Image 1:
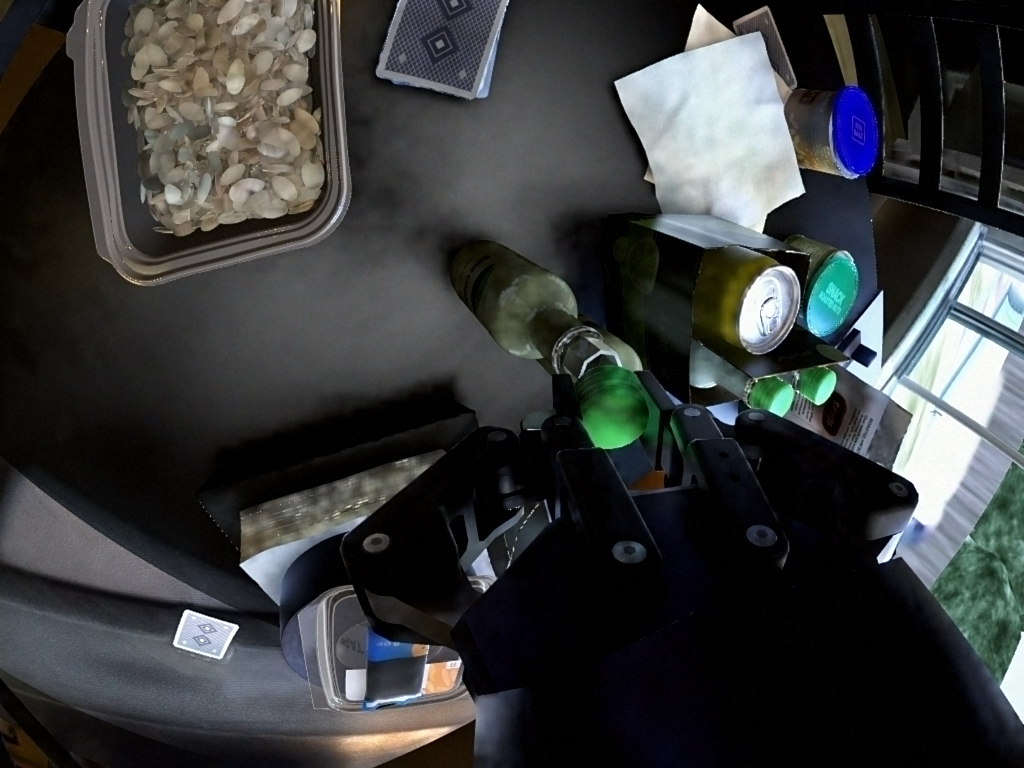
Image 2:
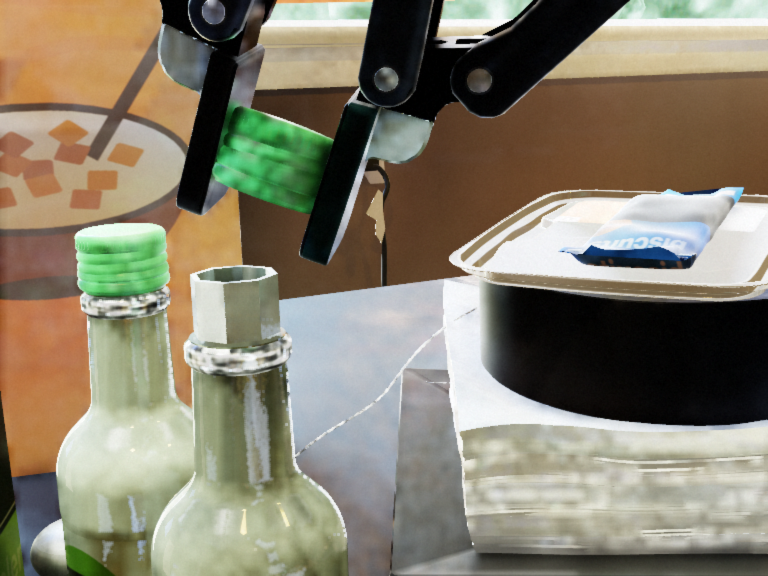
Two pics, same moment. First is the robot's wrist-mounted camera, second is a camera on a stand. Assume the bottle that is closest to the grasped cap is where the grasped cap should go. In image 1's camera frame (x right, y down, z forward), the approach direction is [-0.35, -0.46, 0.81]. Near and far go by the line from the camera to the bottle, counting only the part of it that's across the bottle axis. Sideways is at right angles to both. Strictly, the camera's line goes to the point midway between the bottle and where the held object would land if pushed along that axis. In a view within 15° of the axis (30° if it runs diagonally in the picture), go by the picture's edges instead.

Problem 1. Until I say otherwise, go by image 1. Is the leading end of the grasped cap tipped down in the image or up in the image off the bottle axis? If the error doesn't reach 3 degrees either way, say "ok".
up
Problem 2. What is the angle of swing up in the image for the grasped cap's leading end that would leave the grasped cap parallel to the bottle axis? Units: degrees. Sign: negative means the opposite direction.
-21.1
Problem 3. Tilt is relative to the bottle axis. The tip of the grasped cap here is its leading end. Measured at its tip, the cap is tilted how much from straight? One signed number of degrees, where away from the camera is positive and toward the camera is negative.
+7.9°
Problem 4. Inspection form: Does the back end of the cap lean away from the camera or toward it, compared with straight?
The back end leans 7.9° toward the camera.
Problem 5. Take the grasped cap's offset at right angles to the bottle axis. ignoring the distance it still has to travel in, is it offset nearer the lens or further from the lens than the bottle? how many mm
nearer the lens, 9.4 mm
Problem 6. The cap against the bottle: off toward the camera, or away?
toward the camera
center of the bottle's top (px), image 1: [600, 373]
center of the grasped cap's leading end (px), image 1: [605, 391]
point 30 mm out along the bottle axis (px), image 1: [643, 410]
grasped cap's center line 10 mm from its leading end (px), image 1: [609, 410]
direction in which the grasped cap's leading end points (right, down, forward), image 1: [-0.01, -0.63, 0.77]
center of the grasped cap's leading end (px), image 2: [264, 197]
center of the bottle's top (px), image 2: [233, 274]
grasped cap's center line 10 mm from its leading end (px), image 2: [279, 154]
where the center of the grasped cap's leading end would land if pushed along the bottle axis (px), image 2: [268, 277]
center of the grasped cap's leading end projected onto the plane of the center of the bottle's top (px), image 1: [580, 368]
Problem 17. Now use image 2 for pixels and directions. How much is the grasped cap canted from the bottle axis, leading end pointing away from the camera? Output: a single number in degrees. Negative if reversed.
-3.2
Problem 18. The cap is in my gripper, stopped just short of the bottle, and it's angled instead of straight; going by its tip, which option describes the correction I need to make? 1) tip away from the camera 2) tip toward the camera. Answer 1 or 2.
1
